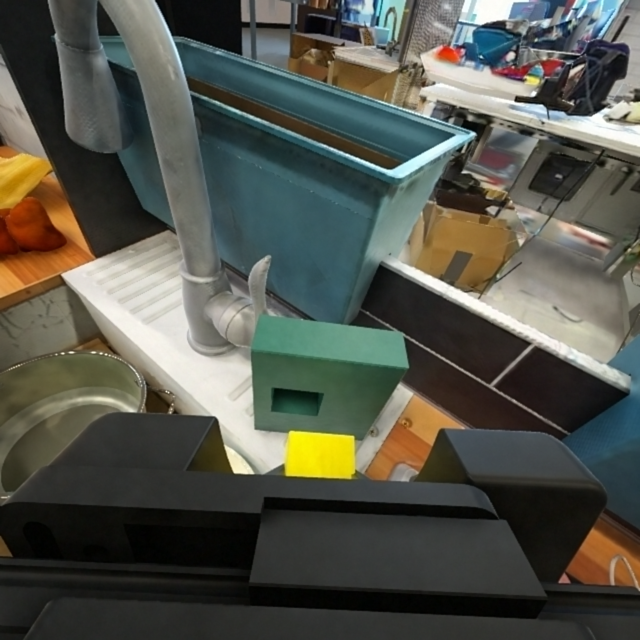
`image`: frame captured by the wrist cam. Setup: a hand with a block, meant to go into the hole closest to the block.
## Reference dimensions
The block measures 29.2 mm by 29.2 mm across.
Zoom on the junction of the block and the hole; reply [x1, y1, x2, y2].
[230, 310, 470, 550]
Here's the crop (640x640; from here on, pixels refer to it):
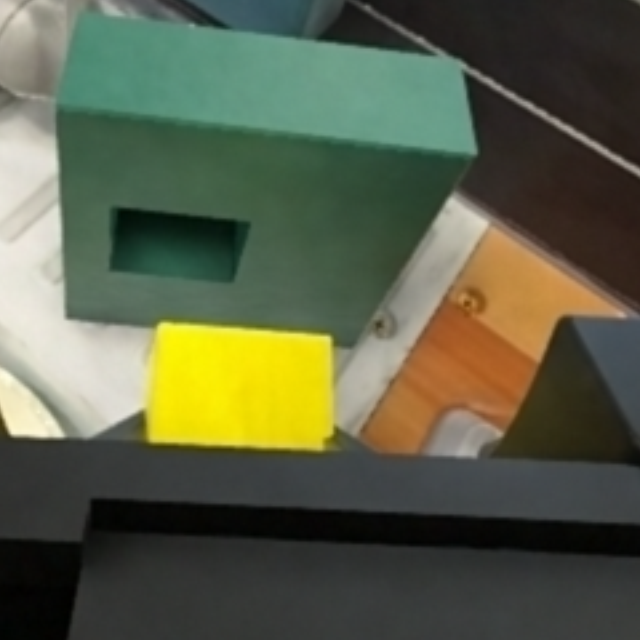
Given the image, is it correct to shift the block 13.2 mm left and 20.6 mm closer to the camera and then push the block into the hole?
Not yet. That move goes the wrong way. Swing the block's tail end 8° closer to the camera, pivoting on its leading end. Shift the block 13.2 mm left and 20.6 mm farther from the camera. Then push it straight in.
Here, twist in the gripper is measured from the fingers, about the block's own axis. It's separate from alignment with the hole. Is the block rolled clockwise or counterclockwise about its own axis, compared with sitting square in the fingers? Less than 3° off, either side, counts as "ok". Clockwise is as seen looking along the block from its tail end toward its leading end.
Clockwise
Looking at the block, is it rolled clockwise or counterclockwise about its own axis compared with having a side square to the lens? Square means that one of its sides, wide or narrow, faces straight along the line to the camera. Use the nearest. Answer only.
Clockwise
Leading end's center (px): (233, 348)
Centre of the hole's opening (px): (175, 247)
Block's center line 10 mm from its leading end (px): (231, 409)
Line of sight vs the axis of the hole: 63°
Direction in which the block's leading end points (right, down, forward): [0.04, -0.82, 0.57]
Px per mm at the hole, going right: 4.5
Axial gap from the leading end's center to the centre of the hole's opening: 29.7 mm
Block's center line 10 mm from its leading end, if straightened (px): (230, 406)
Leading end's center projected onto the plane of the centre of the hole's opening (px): (241, 204)
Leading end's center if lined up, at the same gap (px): (161, 384)
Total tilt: 9°
